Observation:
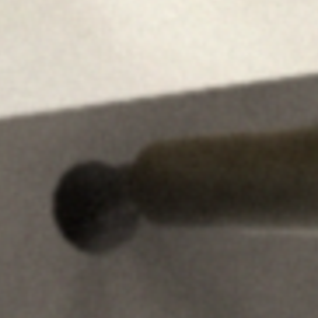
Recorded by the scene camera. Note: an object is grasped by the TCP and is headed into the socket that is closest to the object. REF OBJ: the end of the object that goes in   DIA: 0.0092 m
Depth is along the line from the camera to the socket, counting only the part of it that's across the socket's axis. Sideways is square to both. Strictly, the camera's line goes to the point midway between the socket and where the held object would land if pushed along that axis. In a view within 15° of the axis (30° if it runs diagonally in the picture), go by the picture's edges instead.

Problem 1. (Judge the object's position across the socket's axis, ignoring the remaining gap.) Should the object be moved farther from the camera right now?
No
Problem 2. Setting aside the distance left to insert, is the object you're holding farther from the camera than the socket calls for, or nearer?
Farther
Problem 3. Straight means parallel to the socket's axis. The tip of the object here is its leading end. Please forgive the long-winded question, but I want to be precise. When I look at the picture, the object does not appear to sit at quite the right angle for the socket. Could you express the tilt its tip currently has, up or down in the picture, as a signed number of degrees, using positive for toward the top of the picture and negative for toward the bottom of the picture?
+10°
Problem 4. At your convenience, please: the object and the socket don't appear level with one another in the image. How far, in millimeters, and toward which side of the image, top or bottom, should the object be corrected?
Toward the bottom, 2 mm
